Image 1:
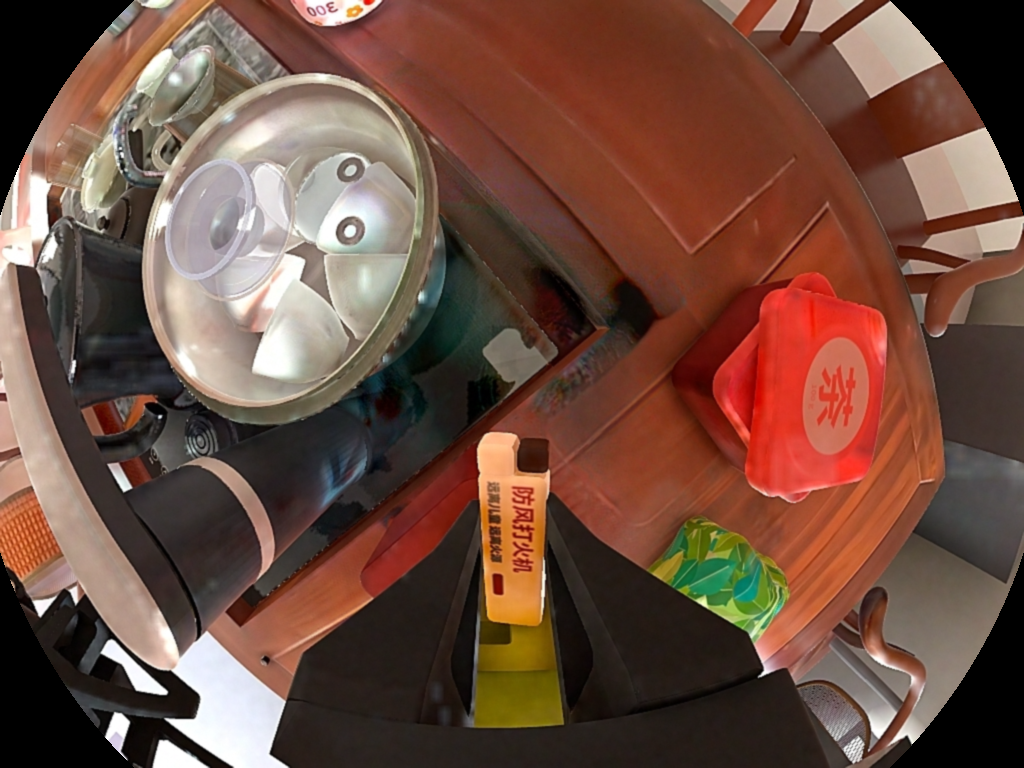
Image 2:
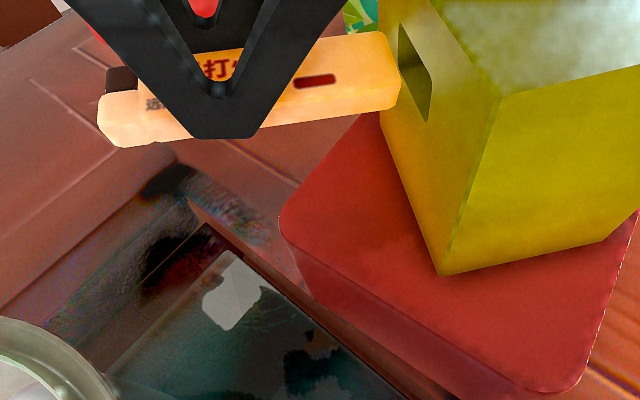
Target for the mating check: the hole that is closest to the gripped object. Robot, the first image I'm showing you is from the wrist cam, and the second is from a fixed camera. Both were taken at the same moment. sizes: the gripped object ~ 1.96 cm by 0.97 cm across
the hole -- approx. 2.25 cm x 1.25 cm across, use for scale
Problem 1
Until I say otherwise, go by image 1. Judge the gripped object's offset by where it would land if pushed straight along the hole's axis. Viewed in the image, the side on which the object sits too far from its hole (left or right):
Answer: Right
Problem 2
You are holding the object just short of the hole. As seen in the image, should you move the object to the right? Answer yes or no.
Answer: No
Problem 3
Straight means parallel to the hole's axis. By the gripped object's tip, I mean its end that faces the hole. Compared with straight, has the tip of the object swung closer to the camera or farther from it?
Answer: farther
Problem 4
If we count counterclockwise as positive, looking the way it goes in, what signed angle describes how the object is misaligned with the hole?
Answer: -10°
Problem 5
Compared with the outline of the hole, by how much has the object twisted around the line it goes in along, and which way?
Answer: Clockwise, 10°.
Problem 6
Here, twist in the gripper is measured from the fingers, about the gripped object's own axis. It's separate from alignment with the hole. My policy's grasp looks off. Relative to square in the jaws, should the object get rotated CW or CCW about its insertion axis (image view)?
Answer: CCW
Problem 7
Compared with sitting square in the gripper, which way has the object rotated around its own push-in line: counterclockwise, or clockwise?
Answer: It has rotated clockwise, by 11 degrees.
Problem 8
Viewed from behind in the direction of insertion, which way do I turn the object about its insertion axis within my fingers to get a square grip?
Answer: Anticlockwise
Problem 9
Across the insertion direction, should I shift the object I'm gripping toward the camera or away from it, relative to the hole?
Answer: I should shift it toward the camera.
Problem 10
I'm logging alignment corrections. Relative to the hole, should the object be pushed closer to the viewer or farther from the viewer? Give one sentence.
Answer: It should be pushed closer to the viewer.
